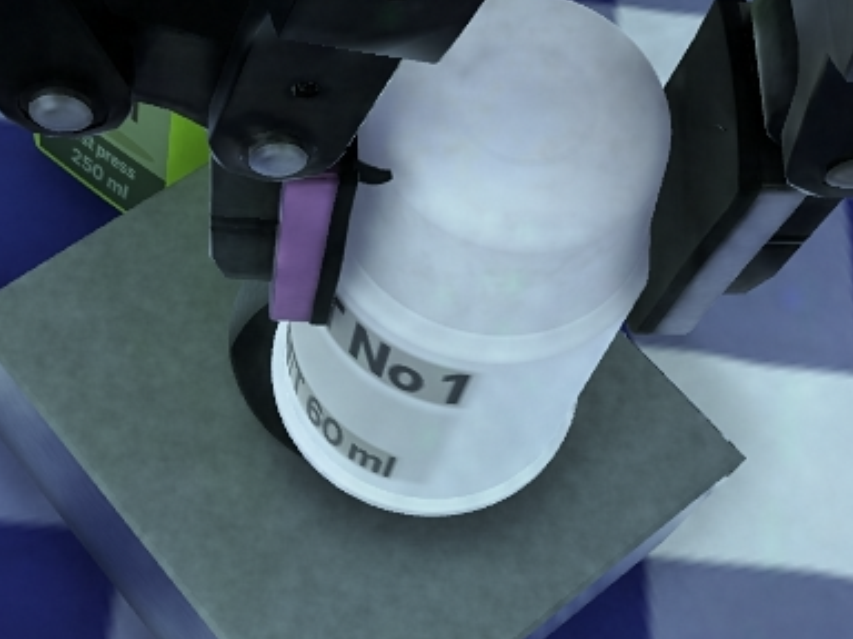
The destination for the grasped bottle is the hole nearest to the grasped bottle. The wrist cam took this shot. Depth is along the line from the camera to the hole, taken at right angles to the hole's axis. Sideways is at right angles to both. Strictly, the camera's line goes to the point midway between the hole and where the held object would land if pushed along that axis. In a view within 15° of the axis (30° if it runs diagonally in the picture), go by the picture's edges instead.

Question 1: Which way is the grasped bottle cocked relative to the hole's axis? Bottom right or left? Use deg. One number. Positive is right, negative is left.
1
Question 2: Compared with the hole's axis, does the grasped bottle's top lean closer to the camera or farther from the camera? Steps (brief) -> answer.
If it were straight, the grasped bottle would be seen about 29° from end-on
It's seen about 24° from end-on
Its top leans 29 - 24 = 5° closer to the camera, so its bottom points farther from the camera
=> Closer
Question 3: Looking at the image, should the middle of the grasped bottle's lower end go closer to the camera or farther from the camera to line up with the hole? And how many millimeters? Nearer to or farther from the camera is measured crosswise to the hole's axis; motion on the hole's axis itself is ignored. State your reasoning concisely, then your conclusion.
Bottom at (423, 371), hole at (377, 343)
Gap along the axis ≈ 6.0 mm
Pushed straight in, it lands at (415, 389)
Its miss has a component of 30.1 px closer to the camera
Scale that way ≈ 5.84 px/mm
Offset = 30.1 / 5.84 = 5.2 mm
=> 5.2 mm farther
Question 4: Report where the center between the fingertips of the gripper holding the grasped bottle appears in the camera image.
(471, 259)
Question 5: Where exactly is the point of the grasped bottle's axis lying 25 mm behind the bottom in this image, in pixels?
(451, 297)
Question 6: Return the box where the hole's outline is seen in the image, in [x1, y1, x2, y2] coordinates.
[229, 217, 524, 480]
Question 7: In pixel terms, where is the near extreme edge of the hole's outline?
(328, 470)
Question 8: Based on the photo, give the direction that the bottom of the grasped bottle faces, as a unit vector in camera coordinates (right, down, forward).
[-0.02, 0.35, 0.94]
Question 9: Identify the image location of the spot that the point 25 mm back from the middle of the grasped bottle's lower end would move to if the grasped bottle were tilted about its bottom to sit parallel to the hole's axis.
(459, 285)
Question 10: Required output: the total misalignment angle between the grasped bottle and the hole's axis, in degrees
5
